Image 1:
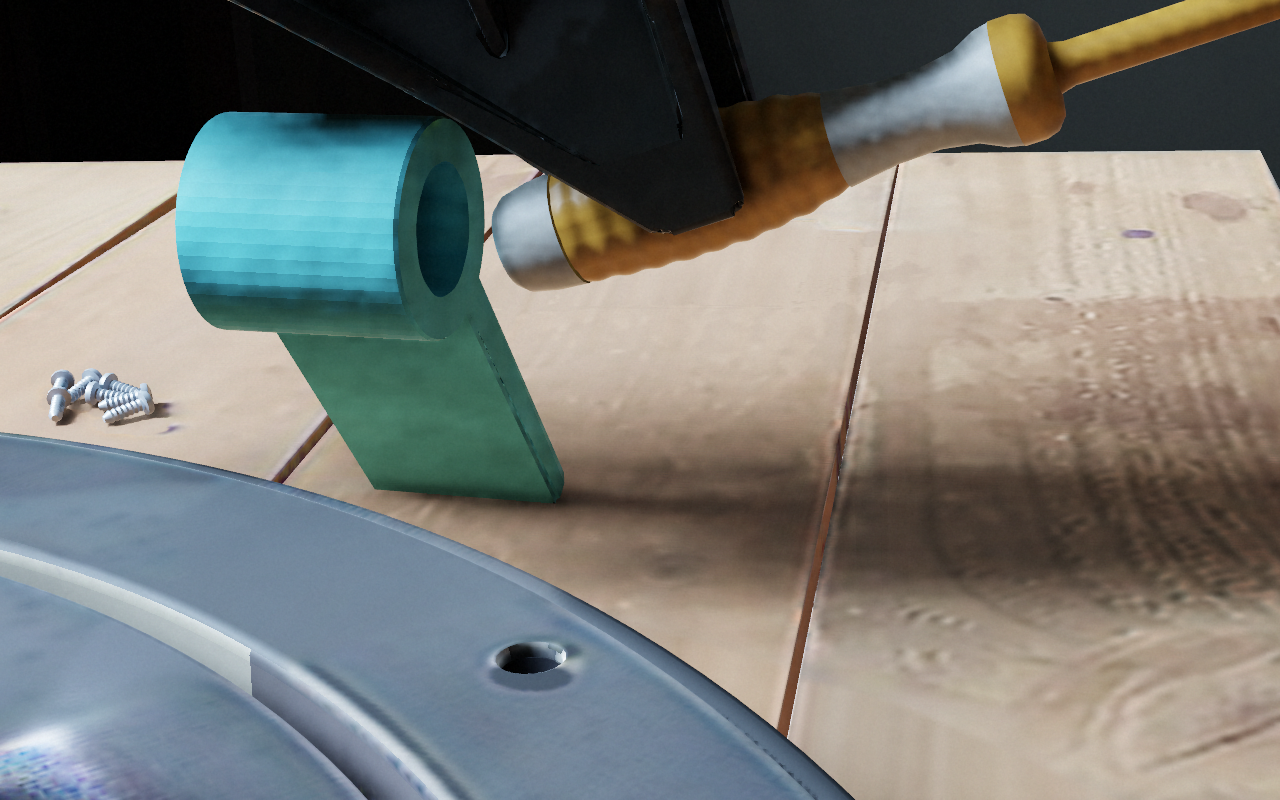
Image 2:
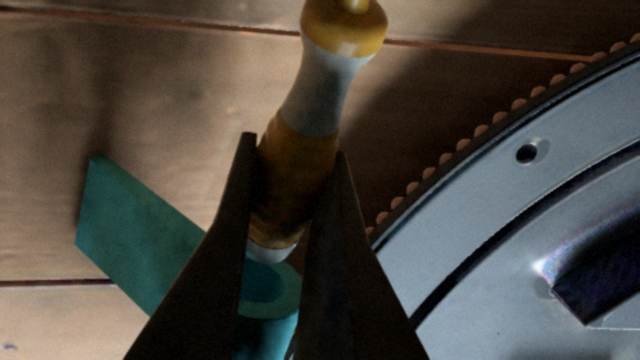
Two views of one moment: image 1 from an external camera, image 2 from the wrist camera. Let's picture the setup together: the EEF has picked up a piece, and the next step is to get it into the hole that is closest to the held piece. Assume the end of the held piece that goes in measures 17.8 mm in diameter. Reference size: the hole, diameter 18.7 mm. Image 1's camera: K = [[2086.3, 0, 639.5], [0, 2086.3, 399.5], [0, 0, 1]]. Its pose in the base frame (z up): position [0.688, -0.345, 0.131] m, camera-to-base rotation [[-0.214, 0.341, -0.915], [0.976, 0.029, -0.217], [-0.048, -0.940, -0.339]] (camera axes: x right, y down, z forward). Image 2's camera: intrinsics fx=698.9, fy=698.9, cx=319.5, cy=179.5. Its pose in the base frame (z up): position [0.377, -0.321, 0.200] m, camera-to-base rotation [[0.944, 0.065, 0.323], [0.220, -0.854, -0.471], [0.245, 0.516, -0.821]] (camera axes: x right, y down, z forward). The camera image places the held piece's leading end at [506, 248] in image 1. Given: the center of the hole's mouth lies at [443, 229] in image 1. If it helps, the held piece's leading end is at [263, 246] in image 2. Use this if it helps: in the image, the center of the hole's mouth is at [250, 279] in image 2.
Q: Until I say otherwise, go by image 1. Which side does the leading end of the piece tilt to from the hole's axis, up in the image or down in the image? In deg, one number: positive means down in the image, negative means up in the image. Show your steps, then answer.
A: Leading end at [506, 248]
50 mm back along its center line: [851, 134]
If it were straight, that would be at [866, 262]
The difference has a component of 127.7 px up in the image
At about 7.75 px/mm, that's 127.7 / 7.75 = 16.5 mm
Its back end leans asin(16.5 / 50) = 19° that way, so its leading end points down in the image
=> +19

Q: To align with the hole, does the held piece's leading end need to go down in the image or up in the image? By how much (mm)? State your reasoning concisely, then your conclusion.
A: Leading end at [506, 248], hole at [443, 229]
Gap along the axis ≈ 9.6 mm
Pushed straight in, it lands at [441, 245]
Its miss has a component of 16.4 px down in the image
Scale that way ≈ 7.25 px/mm
Offset = 16.4 / 7.25 = 2.3 mm
=> 2.3 mm up

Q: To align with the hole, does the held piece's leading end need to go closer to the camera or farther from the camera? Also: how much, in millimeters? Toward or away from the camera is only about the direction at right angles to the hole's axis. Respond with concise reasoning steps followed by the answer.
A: Image 1: leading end at [506, 248], hole at [443, 229]
Image 2: leading end at [263, 246], hole at [250, 279]
Let g be the gap along the axis, d the offset away from image 1's camera, and s the offset downward in image 1
s ≈ 2.3 mm
In image 1 it looks 8.6 mm out along the axis: 0.92 g + 0.39 d = 8.6
In image 2 it looks 0.4 mm across the axis (right is positive): -1.0 d - 0.08 s = 0.4
Solving: g = 9.6 mm, d = -0.6 mm
=> 0.6 mm farther

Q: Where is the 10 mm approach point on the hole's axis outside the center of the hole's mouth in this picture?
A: [511, 231]

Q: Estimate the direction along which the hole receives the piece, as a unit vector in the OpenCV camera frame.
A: [-0.95, -0.06, 0.30]

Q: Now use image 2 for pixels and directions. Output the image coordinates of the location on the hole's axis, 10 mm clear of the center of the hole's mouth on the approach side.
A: [260, 249]

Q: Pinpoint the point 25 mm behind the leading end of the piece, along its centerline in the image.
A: [285, 185]

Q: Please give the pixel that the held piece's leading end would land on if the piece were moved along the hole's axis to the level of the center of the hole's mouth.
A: [253, 275]
